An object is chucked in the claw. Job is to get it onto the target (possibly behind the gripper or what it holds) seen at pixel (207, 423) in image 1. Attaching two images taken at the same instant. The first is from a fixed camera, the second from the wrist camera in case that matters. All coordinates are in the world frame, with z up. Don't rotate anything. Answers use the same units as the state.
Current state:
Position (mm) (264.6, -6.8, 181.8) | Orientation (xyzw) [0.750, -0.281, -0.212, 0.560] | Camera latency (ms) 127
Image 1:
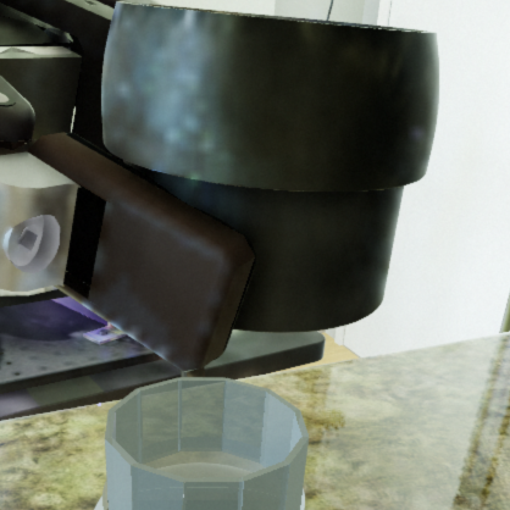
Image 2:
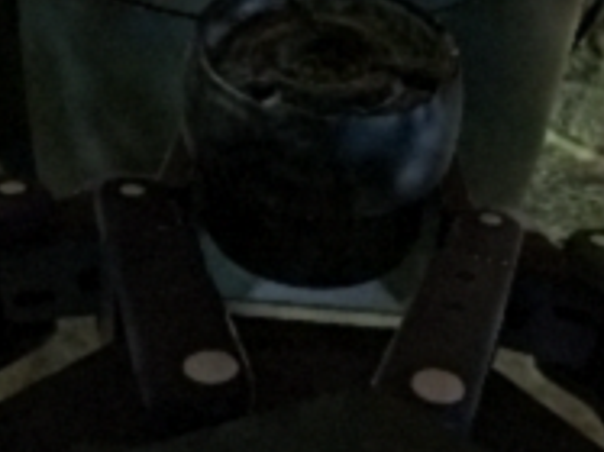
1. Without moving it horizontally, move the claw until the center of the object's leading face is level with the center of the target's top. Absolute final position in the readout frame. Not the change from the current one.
(264.6, -6.8, 151.9)

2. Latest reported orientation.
[0.750, -0.281, -0.212, 0.560]
